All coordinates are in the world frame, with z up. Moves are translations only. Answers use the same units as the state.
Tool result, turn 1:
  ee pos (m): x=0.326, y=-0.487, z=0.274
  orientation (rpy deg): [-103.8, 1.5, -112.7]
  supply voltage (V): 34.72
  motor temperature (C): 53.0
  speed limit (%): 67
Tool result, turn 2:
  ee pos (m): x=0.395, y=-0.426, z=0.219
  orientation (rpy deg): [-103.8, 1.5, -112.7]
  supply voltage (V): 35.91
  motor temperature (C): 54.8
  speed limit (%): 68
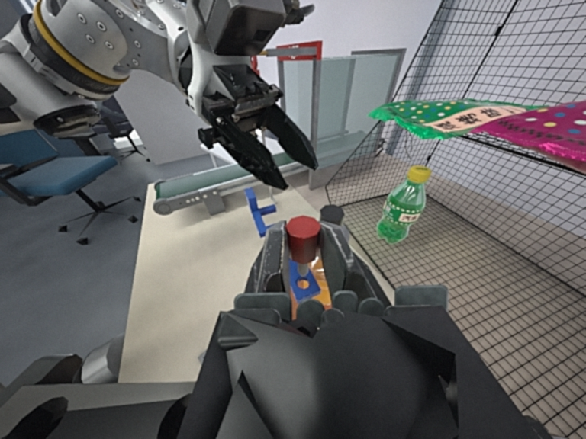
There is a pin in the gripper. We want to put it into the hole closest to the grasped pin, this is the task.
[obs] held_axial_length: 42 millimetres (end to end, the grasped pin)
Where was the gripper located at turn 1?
x=0.326, y=-0.487, z=0.274
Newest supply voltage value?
35.91 V
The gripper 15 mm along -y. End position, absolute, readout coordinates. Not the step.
x=0.395, y=-0.441, z=0.219
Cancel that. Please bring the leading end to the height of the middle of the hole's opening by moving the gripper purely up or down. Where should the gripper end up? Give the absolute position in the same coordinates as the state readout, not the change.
x=0.395, y=-0.426, z=0.208
